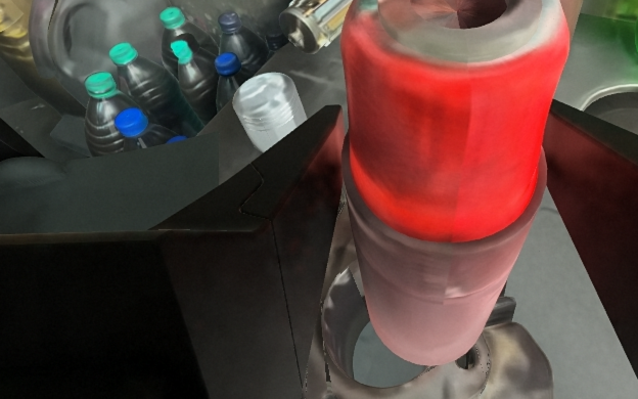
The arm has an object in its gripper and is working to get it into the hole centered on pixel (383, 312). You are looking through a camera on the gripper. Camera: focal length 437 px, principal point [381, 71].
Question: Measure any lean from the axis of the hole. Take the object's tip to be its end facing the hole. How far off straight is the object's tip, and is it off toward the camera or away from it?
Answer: 2°, away from the camera
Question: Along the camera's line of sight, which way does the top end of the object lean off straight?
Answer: Toward the camera
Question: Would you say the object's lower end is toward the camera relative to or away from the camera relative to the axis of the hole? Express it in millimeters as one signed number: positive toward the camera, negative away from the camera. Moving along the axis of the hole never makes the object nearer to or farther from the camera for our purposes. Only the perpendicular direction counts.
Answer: -0.6
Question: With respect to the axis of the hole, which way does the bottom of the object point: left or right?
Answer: left
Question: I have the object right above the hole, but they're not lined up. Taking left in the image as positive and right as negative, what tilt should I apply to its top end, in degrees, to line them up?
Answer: 5°
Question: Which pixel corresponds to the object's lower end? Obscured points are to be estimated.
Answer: [426, 295]
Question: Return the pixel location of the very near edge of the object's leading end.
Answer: [444, 364]
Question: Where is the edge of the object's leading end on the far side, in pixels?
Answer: [411, 238]
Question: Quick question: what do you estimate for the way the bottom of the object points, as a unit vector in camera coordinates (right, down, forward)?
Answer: [0.03, 0.71, 0.71]
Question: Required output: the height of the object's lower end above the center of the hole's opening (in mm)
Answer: 4.2 mm
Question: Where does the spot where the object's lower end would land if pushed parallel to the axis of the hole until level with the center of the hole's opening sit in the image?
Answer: [426, 299]
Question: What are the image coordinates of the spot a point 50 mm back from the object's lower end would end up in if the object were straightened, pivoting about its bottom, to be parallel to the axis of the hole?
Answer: [418, 236]
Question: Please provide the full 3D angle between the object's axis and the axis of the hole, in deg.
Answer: 5°
